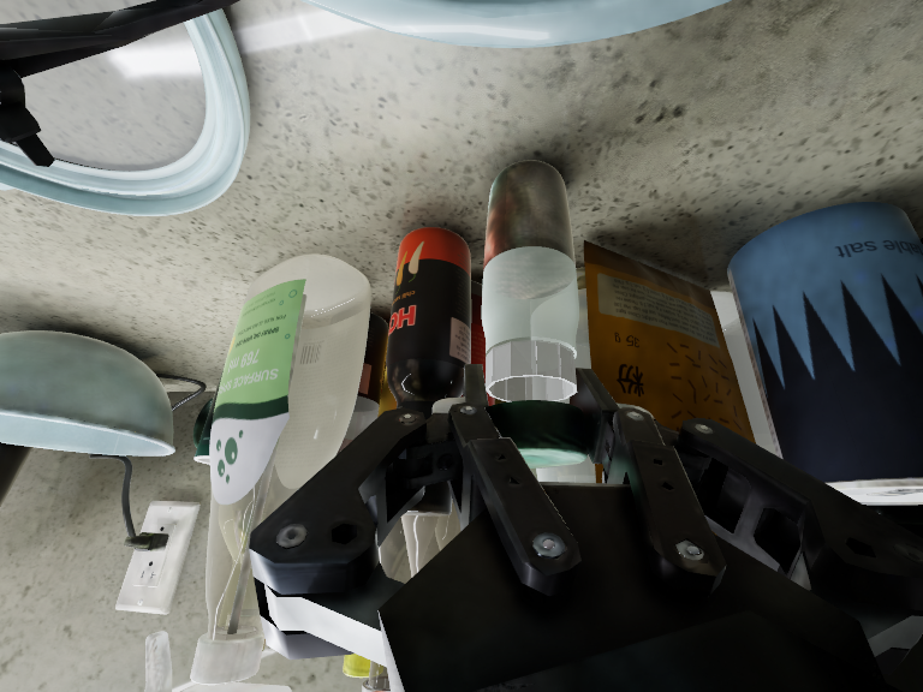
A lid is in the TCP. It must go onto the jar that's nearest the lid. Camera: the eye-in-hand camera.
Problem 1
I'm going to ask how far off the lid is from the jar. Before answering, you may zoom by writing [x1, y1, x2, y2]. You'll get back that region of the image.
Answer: [420, 300, 620, 500]
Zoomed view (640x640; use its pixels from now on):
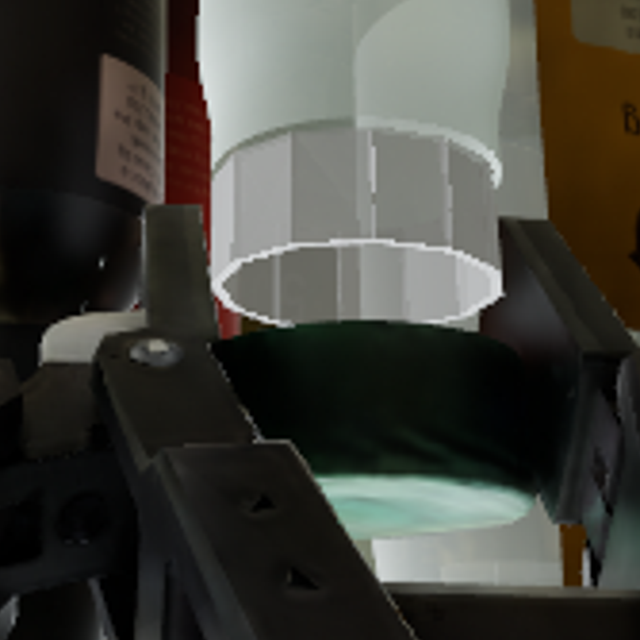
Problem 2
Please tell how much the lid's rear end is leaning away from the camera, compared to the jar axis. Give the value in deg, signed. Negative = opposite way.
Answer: -1
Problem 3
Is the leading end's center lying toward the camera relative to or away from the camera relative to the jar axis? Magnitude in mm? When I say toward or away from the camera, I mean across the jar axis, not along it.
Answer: away, 3.2 mm
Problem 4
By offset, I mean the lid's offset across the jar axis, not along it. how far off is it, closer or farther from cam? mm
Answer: farther, 3.2 mm
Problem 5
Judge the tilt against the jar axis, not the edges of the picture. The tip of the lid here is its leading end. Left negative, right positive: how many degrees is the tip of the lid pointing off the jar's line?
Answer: -2°
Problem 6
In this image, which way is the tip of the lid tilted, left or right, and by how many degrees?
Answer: Left, 2 degrees
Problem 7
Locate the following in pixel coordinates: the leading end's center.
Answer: (351,369)
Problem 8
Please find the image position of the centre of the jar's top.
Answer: (355,289)
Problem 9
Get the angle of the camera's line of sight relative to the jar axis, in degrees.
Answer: 72 degrees
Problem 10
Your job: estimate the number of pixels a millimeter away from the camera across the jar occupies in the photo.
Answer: 2.6
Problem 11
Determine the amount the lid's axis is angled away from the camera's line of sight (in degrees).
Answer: 74 degrees
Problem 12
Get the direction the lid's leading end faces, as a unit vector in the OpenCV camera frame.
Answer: [0.02, -0.90, 0.43]
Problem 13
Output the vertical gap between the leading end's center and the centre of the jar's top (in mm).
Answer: 9.2 mm
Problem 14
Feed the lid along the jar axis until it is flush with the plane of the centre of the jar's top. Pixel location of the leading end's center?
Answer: (349,298)
